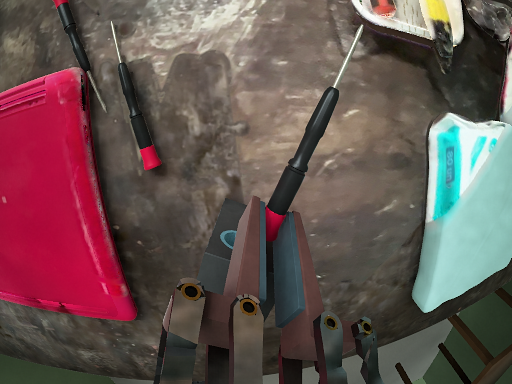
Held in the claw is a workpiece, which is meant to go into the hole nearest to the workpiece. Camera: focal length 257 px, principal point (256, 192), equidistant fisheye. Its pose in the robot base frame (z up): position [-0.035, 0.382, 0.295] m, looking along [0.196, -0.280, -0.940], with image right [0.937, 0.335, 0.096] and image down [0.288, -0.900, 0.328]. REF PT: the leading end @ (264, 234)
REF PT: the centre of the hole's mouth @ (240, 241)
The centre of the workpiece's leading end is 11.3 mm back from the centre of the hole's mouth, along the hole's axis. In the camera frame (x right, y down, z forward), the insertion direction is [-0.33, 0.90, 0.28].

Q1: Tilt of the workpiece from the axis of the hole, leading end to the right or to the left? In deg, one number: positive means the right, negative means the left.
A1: -4

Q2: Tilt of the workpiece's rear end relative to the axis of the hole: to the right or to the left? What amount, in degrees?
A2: right, 4 degrees

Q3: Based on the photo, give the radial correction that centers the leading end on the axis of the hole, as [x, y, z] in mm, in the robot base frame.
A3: [-9.7, 0.0, -6.1]

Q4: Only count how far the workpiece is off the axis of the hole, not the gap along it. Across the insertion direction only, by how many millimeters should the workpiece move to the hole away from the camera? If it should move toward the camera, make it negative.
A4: +3.4 mm

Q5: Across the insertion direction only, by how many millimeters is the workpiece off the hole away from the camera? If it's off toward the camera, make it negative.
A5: -3.4 mm

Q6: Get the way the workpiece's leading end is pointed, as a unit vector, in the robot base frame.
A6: [-0.06, -1.00, -0.04]

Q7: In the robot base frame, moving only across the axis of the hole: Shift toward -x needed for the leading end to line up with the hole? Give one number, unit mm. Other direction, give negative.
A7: 9.7

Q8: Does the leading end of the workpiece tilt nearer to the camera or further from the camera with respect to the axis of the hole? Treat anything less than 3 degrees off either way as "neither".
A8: neither
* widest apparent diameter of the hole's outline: 34 px
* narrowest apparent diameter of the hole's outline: 16 px
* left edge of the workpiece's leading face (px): (252, 228)
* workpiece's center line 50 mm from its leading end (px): (305, 151)
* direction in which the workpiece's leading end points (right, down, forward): [-0.40, 0.87, 0.30]
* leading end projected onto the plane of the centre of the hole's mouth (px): (257, 251)
